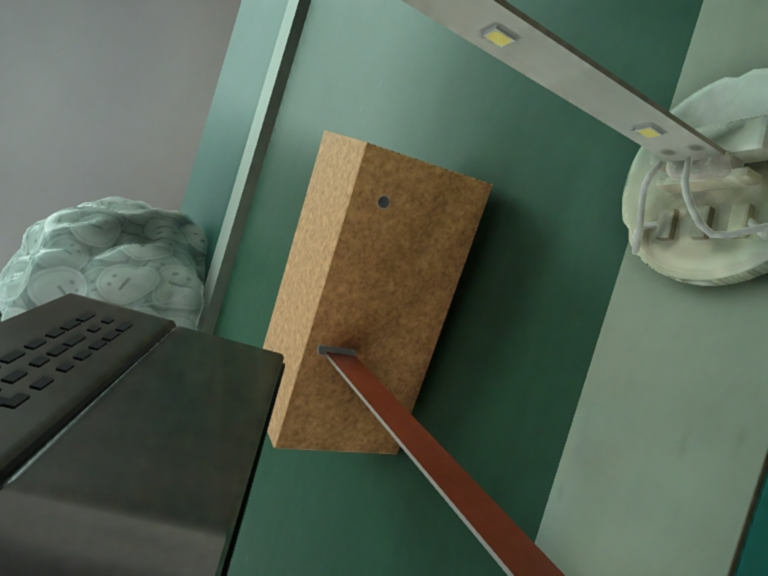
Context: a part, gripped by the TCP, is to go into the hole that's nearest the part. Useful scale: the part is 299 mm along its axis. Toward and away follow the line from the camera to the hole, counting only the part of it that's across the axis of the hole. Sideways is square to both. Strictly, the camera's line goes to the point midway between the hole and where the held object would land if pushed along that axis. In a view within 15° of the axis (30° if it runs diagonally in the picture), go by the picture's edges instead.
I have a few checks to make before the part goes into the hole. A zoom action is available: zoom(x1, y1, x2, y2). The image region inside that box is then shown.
zoom(280, 310, 380, 410)
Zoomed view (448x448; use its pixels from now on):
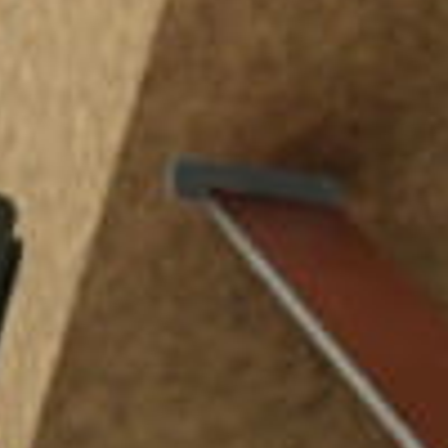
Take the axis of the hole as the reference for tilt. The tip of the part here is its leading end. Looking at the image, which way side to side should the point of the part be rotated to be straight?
Right
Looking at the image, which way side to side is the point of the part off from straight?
Left
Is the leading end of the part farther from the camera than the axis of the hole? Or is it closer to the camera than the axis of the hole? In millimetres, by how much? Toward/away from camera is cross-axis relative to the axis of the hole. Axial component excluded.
1 mm farther
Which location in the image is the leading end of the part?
x=267, y=200
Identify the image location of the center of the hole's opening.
x=252, y=192
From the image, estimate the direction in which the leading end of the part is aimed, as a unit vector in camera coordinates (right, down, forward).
[-0.41, -0.29, 0.86]
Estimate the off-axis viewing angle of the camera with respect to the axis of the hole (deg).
32
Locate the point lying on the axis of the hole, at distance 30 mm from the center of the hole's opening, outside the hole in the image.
x=417, y=417
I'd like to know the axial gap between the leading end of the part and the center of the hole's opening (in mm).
1
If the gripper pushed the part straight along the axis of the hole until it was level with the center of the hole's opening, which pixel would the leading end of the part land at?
x=262, y=194
